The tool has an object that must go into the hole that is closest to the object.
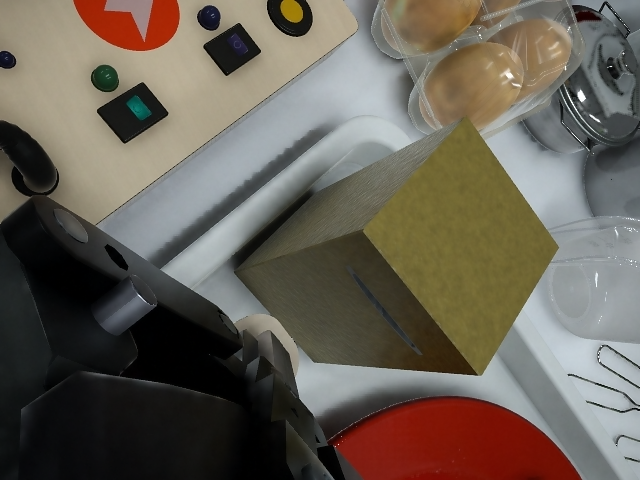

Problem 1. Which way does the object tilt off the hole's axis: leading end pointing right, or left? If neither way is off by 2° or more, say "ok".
right
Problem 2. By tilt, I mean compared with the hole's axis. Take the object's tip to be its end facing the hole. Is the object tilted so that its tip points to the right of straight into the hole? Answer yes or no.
yes
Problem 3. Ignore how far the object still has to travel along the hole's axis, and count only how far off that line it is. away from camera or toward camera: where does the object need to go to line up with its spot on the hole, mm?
toward camera, 20.8 mm
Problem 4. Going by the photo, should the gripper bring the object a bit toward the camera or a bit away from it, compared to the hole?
A bit toward the camera, 20.8 mm.
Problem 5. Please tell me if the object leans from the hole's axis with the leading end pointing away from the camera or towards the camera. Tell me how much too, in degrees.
away, 4°
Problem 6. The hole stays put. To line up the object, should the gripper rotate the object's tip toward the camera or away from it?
Rotate the tip 4° toward the camera.
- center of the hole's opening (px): [382, 311]
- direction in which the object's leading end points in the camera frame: [0.63, -0.57, 0.53]
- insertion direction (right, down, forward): [0.61, -0.64, 0.47]
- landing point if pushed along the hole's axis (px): [320, 293]
